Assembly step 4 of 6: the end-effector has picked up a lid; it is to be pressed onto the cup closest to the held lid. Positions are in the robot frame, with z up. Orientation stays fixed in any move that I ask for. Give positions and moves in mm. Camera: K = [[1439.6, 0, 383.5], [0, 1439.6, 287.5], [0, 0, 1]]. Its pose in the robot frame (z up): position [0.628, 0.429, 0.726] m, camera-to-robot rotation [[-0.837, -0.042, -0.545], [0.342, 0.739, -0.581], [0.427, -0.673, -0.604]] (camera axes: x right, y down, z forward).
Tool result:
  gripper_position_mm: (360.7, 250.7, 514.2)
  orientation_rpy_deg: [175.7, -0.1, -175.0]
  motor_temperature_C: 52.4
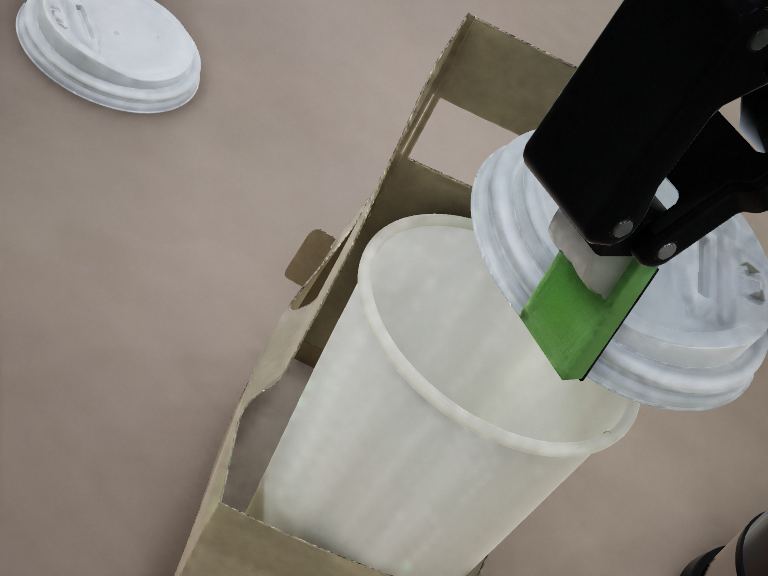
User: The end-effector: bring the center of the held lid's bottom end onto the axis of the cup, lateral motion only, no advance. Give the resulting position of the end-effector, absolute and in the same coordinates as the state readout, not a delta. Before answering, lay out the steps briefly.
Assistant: Now at (360.7, 250.7, 514.2)
Move by (13.6, -8.9, 0.0)
x: 360.7 + 13.6 = 374.3
y: 250.7 - 8.9 = 241.8
z: 514.2 + 0.0 = 514.2
Answer: (374.3, 241.8, 514.2)

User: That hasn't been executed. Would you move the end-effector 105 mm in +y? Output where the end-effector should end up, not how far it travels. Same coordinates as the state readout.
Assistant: (360.7, 355.7, 514.2)
